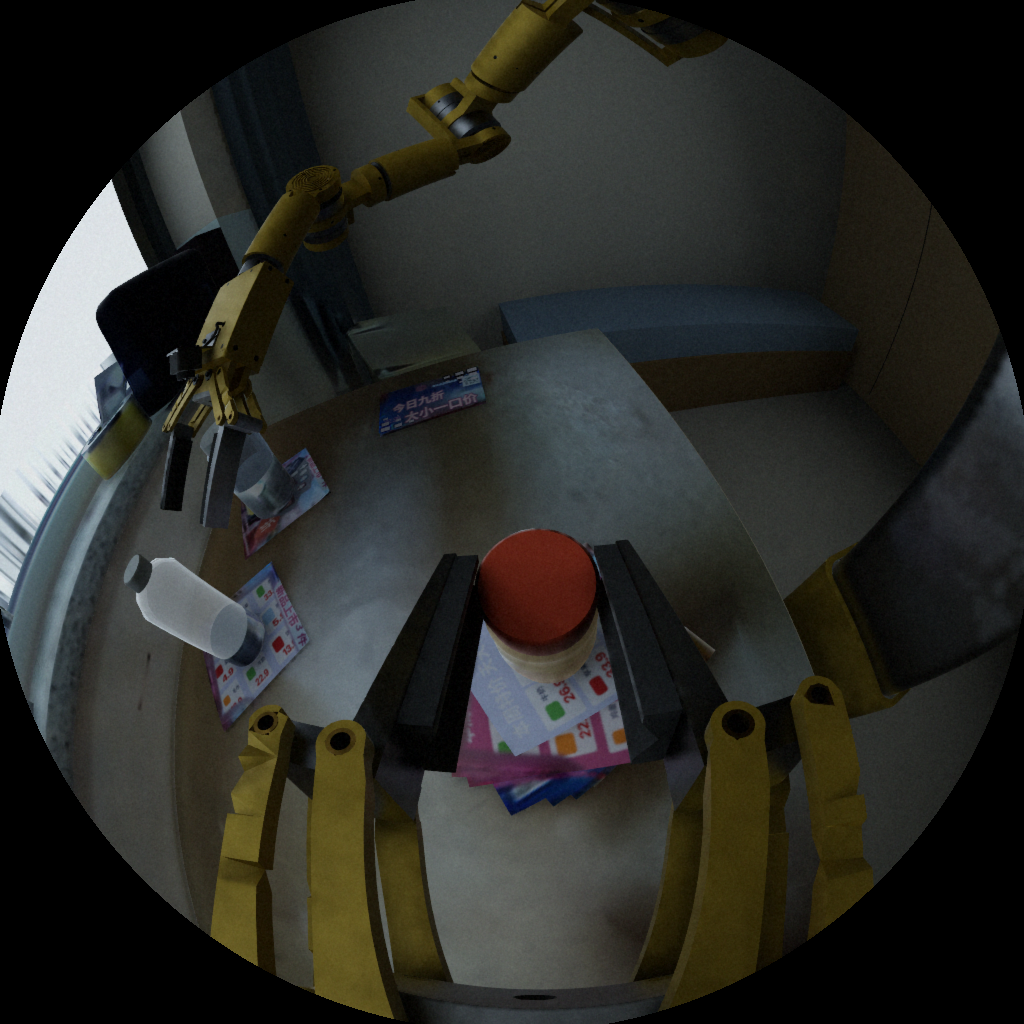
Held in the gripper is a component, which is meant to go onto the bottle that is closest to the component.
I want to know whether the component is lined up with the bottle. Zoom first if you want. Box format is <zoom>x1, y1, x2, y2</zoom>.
<zoom>390, 440, 700, 750</zoom>
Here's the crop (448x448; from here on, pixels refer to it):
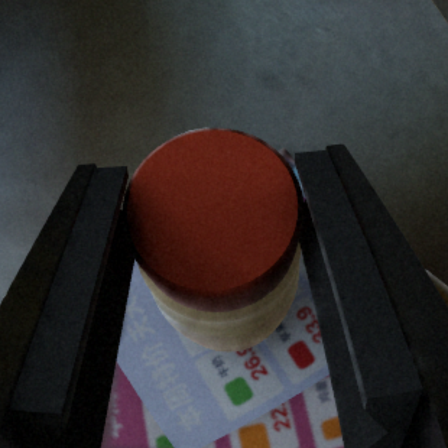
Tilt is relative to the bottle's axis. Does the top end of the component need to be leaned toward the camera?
No
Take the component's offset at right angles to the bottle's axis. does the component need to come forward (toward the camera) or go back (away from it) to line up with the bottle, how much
back, 18.0 mm
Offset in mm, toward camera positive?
18.0 mm
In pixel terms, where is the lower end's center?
(217, 233)
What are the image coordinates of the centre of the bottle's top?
(206, 182)
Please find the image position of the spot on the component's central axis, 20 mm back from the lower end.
(211, 206)
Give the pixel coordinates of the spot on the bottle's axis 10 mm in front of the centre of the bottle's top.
(202, 164)
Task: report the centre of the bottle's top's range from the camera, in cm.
14.3 cm
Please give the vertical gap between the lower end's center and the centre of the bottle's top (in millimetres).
5.6 mm
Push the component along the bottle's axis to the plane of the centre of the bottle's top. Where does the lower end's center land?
(218, 241)
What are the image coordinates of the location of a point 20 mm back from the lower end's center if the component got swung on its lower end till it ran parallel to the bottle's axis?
(210, 199)
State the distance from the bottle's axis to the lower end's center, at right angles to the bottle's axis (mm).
18.0 mm
